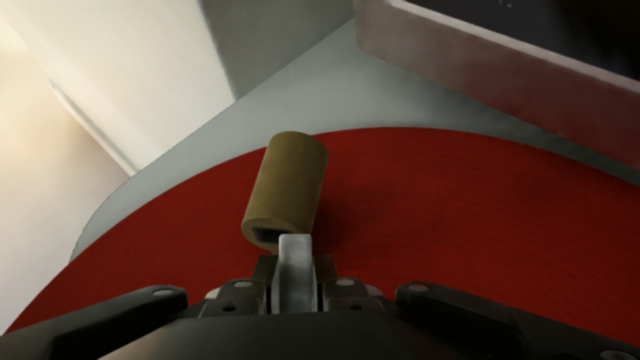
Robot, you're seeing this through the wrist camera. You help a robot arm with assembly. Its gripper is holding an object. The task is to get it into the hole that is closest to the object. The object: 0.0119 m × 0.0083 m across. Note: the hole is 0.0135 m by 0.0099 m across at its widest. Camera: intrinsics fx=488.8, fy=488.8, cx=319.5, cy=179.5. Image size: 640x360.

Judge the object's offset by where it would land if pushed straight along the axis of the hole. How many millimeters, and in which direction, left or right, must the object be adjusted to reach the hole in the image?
8 mm, left
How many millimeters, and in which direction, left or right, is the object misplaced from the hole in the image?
8 mm, right
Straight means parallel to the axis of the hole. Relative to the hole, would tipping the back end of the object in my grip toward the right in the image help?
No
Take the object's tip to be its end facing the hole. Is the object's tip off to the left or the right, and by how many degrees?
The left, 13.4°
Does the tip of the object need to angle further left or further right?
Further right
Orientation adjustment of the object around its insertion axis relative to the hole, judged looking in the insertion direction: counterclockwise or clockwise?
counterclockwise
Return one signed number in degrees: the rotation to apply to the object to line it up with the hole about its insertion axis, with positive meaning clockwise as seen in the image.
-11.0
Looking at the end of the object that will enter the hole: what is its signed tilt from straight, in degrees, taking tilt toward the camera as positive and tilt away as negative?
4.7°
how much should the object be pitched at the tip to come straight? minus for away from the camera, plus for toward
-4.7°
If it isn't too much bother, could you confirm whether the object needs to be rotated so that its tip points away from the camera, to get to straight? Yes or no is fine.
Yes
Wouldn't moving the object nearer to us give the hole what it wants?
No
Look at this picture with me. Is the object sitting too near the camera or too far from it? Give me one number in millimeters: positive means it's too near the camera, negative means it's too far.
+10 mm
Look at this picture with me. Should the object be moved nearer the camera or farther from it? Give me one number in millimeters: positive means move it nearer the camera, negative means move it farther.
-10 mm
